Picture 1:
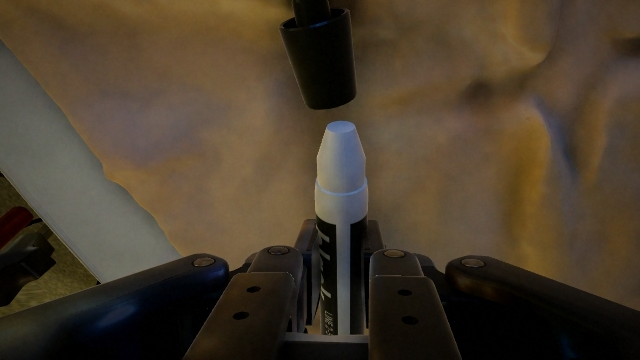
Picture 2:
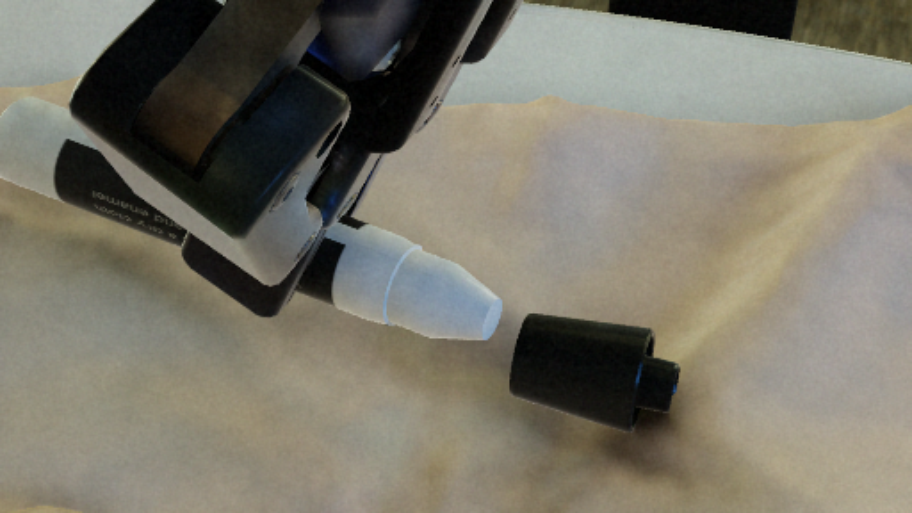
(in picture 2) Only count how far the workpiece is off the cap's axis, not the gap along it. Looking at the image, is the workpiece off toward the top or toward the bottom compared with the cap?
It's off toward the top of the image.

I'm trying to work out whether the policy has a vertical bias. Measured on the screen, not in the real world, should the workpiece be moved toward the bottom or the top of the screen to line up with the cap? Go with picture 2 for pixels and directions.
Bottom

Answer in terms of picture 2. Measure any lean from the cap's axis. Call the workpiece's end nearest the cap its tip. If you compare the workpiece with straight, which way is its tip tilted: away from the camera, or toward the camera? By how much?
Toward the camera, 6 degrees

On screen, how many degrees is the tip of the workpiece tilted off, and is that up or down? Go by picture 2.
8°, down

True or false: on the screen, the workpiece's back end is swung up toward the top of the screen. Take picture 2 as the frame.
True

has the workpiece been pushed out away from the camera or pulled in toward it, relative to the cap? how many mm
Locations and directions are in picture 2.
pulled in toward the camera, 9 mm
